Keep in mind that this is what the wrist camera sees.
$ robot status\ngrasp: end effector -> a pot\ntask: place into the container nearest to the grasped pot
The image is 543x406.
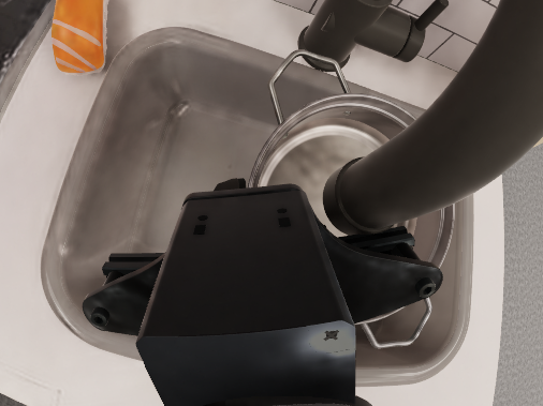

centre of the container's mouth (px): (301, 213)
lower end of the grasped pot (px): (335, 208)
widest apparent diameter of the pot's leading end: 167 px
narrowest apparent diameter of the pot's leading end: 155 px
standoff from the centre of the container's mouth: 19 mm
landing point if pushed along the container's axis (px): (321, 214)
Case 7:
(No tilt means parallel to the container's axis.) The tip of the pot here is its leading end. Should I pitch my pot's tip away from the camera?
No.
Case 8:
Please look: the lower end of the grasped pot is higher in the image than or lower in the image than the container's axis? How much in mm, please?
5 mm lower
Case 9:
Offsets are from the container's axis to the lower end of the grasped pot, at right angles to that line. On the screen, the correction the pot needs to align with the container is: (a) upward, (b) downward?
(a) upward
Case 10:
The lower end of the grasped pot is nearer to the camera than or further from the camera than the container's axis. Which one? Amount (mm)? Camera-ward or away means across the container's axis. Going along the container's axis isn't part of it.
10 mm further
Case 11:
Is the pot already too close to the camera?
No
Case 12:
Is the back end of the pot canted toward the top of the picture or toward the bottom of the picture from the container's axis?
down
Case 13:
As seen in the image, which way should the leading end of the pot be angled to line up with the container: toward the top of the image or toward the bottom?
bottom
